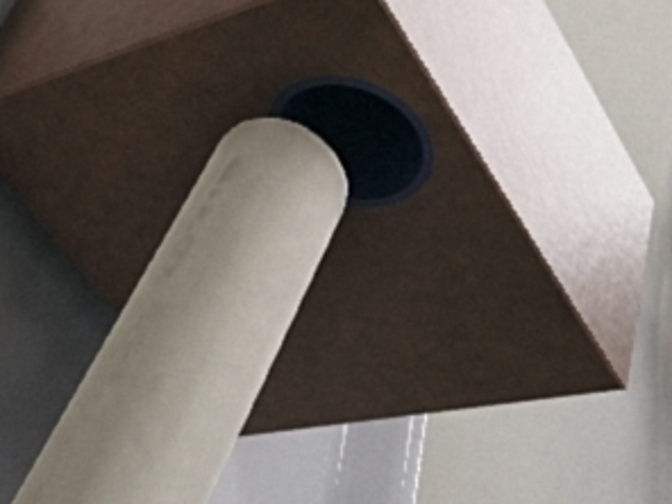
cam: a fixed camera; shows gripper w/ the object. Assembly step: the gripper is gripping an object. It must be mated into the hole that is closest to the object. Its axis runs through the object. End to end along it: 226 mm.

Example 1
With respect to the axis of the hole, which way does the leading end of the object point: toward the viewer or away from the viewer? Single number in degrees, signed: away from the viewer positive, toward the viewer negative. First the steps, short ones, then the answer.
If it were straight, the object would be seen about 46° from end-on
It's seen about 46° from end-on
Its back end leans 46 - 46 = 0°
Answer: 0

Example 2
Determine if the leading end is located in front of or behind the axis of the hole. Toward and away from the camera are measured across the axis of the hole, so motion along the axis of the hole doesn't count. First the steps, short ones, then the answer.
Leading end at (288, 161), hole at (348, 144)
Gap along the axis ≈ 6.0 mm
Pushed straight in, it lands at (303, 123)
Its miss has a component of 4.4 px toward the viewer
Scale that way ≈ 6.83 px/mm
Offset = 4.4 / 6.83 = 0.6 mm
Answer: In front
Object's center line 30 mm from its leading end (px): (176, 378)
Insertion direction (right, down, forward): [0.33, -0.71, 0.62]
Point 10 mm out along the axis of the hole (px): (325, 210)
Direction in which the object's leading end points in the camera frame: [0.40, -0.68, 0.62]
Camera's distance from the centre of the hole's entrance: 14.7 cm
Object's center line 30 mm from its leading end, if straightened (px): (200, 391)
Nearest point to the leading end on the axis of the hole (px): (334, 183)
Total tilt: 5°
